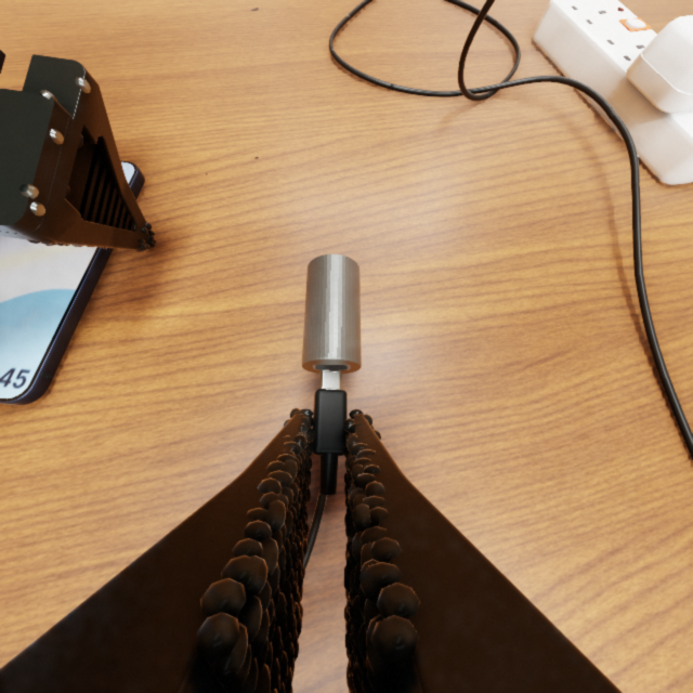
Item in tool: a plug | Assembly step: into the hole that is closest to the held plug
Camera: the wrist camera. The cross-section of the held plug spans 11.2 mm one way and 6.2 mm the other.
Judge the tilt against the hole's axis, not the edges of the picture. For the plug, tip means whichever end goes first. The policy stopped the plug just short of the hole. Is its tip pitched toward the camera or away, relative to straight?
Its tip is pitched away from the camera.
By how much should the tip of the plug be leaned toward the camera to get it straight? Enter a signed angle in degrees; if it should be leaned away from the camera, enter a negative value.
5°
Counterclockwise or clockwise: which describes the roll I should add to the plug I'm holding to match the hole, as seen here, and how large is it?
Counterclockwise, 12°.
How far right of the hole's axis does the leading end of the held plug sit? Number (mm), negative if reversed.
-0.1
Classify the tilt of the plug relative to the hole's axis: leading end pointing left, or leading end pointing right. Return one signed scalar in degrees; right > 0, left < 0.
0
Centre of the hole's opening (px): (331, 367)
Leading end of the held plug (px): (331, 370)
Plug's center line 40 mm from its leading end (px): (328, 494)
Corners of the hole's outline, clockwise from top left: (313, 364), (348, 364), (348, 370), (315, 369)
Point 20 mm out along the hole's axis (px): (330, 425)
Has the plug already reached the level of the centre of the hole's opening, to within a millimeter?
Yes
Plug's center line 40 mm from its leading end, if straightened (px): (328, 493)
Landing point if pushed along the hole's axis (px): (331, 368)
